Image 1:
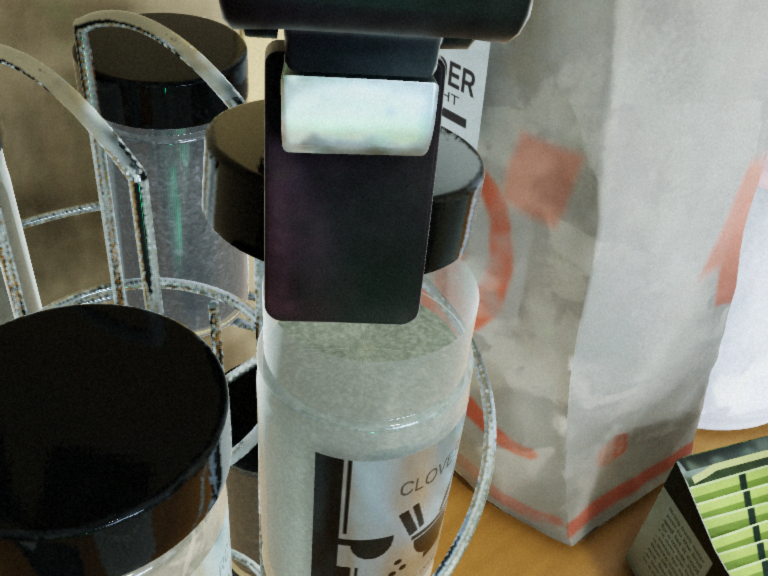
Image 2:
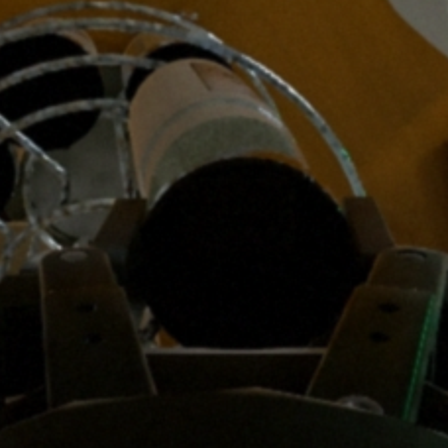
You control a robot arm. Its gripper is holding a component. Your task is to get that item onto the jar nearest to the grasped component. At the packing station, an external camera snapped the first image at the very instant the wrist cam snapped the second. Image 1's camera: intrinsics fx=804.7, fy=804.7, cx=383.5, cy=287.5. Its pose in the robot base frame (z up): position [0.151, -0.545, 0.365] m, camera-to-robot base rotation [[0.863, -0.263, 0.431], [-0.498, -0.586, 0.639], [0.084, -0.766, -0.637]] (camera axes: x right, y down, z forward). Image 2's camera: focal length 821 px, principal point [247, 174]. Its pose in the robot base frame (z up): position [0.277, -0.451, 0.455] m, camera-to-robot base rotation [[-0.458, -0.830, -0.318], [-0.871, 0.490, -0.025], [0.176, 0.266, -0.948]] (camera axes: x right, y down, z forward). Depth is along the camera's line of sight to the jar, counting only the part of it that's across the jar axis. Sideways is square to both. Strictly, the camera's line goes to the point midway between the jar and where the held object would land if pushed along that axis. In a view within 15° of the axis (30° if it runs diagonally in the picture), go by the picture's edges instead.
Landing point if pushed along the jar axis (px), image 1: [331, 342]
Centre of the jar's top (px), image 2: [223, 180]
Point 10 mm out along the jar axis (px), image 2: [229, 191]
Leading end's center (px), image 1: [339, 213]
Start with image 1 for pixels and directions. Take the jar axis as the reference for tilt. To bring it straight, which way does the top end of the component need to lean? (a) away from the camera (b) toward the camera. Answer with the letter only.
b
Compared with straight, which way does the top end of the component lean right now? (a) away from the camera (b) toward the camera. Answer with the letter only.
a
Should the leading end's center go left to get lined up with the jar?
No
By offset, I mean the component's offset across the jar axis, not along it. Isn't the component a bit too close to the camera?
Yes
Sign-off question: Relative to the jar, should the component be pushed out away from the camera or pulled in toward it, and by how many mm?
Out away from the camera, 0.7 mm
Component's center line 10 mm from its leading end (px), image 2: [245, 261]
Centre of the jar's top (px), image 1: [366, 343]
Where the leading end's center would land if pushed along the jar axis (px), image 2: [224, 206]
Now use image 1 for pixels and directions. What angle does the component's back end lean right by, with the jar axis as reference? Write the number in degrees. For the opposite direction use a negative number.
3
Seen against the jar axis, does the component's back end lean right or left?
Right
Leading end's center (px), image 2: [245, 247]
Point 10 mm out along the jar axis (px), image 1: [370, 304]
